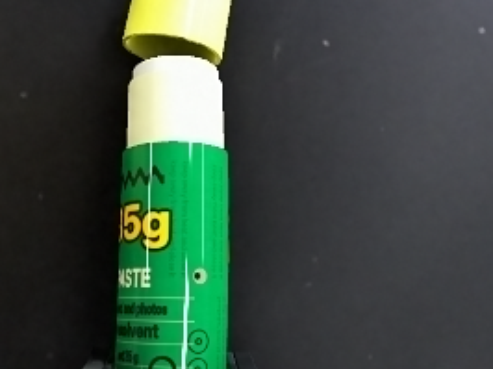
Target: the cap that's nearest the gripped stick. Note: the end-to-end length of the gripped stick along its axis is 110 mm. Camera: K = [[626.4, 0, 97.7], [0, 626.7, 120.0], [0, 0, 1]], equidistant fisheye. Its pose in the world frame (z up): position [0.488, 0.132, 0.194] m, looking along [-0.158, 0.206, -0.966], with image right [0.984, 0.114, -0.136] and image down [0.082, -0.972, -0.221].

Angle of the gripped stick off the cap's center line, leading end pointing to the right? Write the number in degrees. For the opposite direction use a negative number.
-10.3
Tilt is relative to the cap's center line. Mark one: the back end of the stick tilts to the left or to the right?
right
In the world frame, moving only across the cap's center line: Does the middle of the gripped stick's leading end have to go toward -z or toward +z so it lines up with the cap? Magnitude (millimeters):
-z, 3.4 mm
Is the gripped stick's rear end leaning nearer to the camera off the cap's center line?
yes
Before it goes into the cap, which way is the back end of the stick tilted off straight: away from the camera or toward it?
The back end is tilted 5.8° toward the camera.
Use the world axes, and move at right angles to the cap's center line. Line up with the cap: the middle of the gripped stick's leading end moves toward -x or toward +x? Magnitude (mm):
-x, 2.4 mm
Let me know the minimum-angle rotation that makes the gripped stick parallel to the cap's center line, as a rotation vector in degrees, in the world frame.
[5, 0, -11]
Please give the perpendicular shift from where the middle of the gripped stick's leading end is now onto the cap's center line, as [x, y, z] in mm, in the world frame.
[-2.4, 0.3, -3.4]
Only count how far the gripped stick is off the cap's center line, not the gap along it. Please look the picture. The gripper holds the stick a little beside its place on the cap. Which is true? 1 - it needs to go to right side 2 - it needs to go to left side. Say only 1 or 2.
2
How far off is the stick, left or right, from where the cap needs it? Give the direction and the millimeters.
2.2 mm right
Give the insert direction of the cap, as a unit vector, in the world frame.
[0.10, 0.99, 0.00]
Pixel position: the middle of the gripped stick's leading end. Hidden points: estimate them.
[175, 71]
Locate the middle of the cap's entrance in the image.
[171, 52]
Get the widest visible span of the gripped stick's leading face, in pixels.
85 px
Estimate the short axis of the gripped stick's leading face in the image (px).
32 px
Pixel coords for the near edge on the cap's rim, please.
[174, 36]
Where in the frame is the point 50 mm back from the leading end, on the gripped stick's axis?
[174, 243]
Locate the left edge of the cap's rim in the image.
[126, 43]
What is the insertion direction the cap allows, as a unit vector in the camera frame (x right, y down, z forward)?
[0.21, -0.96, 0.19]
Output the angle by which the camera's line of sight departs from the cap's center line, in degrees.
71.8°
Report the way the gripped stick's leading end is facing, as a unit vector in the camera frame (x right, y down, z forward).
[0.04, -0.95, 0.30]
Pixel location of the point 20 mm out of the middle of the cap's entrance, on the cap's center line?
[158, 116]
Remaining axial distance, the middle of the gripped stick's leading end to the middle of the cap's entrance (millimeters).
6.7 mm
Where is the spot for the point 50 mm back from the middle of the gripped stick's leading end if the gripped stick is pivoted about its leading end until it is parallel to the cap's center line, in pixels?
[140, 241]
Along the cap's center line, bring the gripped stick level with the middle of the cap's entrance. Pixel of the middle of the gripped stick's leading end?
[179, 49]
